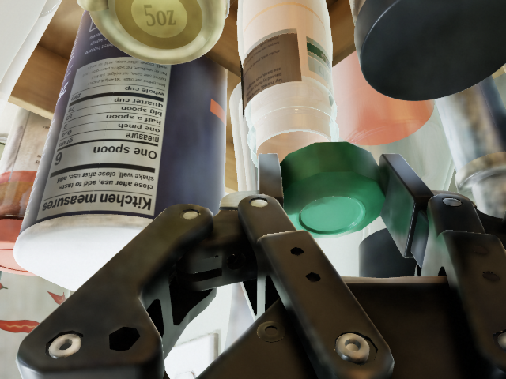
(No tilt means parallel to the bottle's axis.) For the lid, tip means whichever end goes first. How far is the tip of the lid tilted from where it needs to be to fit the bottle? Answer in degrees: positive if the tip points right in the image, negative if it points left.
-2°
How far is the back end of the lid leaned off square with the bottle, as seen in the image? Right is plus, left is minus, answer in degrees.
2°
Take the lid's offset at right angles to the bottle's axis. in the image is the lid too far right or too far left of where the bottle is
too far right
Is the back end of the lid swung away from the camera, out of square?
No
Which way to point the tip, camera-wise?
Toward the camera.
